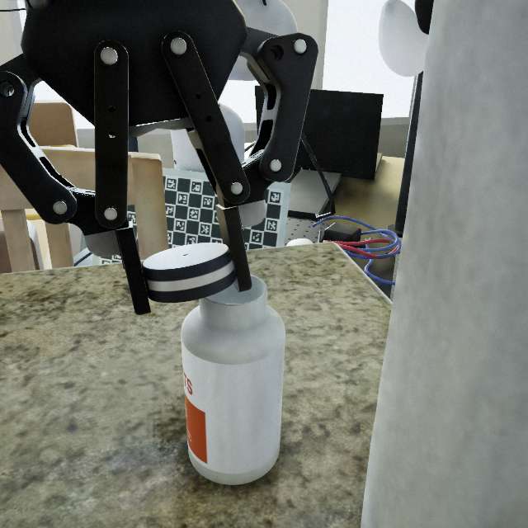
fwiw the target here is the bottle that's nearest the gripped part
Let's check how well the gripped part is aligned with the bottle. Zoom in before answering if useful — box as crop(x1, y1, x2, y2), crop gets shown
crop(80, 150, 310, 380)
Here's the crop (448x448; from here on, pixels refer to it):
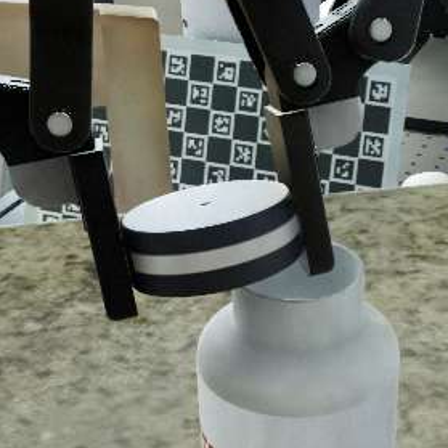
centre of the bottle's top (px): (297, 267)
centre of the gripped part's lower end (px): (217, 264)
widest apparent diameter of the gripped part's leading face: 176 px
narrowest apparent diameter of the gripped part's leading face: 54 px
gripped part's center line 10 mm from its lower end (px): (209, 223)
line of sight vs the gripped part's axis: 72°
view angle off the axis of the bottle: 60°
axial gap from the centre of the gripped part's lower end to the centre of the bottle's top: 5.5 mm
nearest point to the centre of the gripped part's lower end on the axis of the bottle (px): (297, 247)
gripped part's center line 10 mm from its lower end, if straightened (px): (215, 225)
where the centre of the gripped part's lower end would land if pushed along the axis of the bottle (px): (218, 285)
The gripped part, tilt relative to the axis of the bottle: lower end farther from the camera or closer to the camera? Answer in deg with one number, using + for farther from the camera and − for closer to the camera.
-11
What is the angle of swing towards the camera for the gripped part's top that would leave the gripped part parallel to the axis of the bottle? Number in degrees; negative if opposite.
11
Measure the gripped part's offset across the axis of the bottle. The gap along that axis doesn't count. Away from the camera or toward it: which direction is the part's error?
Toward the camera.
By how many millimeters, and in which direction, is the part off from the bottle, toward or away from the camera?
6.8 mm toward the camera
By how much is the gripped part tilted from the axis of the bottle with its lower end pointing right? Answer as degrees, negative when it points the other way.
9
